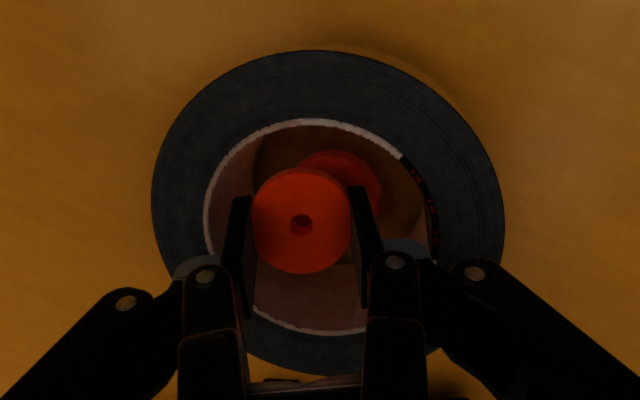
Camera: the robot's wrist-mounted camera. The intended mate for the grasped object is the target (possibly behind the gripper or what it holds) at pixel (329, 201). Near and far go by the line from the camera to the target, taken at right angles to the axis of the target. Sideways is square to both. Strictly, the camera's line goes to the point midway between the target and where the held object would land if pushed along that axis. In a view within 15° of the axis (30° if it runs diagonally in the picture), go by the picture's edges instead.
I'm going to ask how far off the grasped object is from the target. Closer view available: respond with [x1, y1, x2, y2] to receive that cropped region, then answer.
[200, 110, 440, 350]
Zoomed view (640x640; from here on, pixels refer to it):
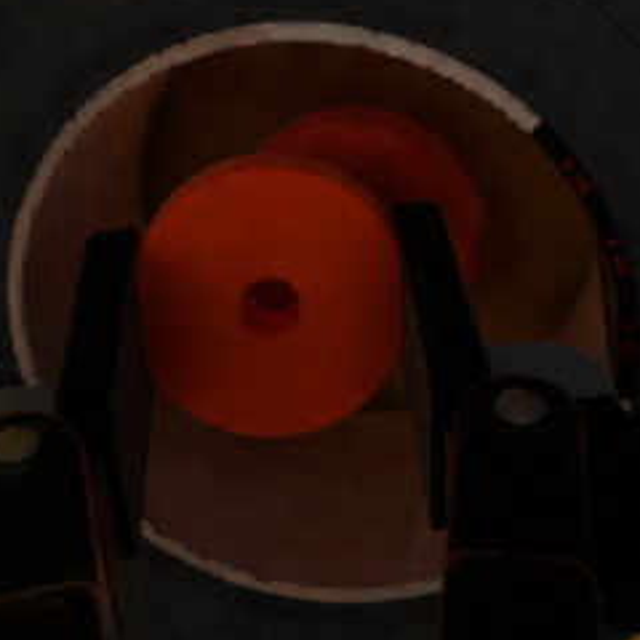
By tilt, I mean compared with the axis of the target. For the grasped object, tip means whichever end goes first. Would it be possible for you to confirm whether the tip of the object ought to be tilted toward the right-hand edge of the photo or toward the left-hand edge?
It ought to be tilted toward the right-hand edge.
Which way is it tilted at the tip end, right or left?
left
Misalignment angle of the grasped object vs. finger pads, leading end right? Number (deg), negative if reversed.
0
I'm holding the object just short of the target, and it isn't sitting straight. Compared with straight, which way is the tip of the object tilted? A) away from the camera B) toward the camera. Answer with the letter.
A
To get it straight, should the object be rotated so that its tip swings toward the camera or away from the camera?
Toward the camera
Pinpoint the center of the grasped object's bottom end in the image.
[272, 283]
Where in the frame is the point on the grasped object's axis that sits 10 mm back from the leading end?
[271, 308]
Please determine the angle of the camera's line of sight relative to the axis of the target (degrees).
24°
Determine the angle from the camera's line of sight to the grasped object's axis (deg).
18°
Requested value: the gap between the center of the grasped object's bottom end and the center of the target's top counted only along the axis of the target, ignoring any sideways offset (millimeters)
16 mm
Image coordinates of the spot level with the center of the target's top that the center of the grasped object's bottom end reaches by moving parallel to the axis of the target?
[295, 238]
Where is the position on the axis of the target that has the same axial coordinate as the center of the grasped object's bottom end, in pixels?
[327, 288]
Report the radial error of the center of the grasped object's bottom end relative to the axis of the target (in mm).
7 mm
